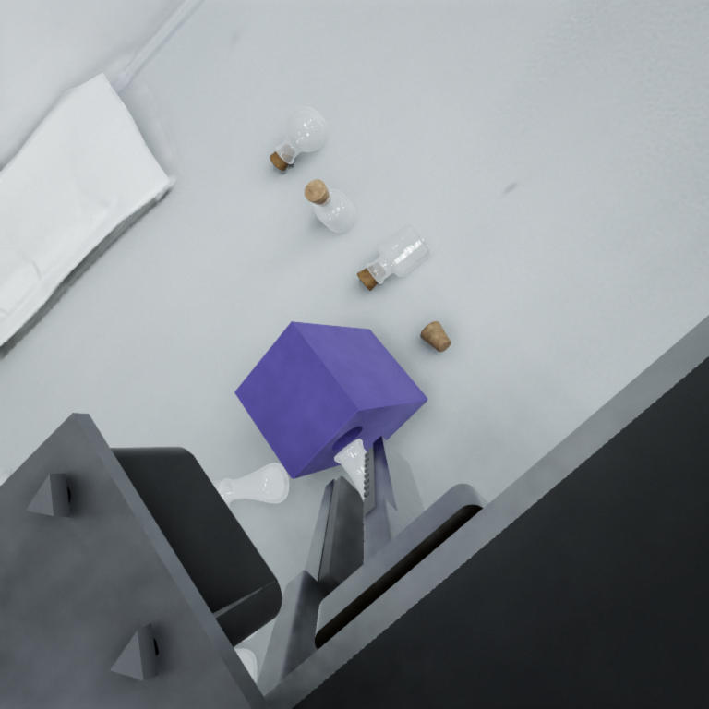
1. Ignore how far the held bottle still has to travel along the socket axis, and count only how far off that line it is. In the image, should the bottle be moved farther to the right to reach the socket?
Yes
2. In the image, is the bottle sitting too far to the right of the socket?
No
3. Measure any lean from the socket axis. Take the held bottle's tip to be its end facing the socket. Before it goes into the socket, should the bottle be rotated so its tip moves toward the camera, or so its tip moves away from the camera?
It should be rotated so its tip moves away from the camera.
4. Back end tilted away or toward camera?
away
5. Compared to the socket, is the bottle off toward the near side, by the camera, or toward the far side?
Toward the near side, 3.4 mm.
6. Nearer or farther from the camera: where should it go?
farther
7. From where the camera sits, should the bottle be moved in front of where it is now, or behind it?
behind
